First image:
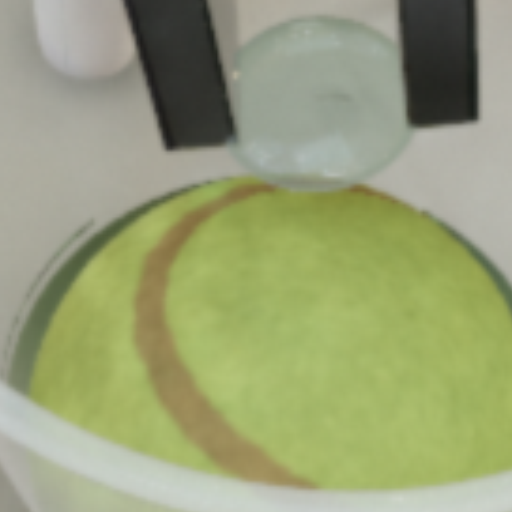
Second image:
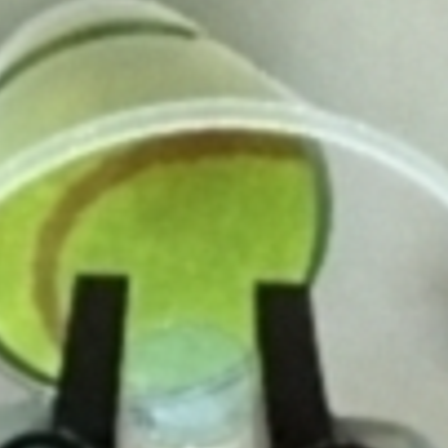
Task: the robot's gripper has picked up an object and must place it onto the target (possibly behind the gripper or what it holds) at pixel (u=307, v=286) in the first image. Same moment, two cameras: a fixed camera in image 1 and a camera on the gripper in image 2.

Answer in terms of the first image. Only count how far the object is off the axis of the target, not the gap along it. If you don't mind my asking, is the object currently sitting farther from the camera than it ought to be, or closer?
farther
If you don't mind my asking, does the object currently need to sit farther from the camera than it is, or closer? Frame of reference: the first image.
closer
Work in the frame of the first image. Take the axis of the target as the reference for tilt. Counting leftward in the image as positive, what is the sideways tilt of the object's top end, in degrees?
10°
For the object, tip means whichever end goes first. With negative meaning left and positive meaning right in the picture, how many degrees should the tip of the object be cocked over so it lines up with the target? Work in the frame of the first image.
-10°
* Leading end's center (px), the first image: (321, 119)
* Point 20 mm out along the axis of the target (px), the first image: (321, 184)
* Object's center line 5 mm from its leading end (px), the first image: (316, 90)
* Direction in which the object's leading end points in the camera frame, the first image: [-0.05, 0.54, 0.84]
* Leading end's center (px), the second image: (187, 377)
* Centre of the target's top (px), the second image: (159, 297)
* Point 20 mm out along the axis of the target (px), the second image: (181, 372)
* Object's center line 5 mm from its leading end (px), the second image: (187, 400)
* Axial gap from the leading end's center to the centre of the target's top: 26.5 mm
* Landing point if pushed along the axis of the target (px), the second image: (157, 277)
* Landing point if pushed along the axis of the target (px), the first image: (301, 261)
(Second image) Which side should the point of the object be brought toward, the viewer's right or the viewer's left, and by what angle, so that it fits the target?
The viewer's left, 10°
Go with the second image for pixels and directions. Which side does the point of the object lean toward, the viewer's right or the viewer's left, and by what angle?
The viewer's right, 10°
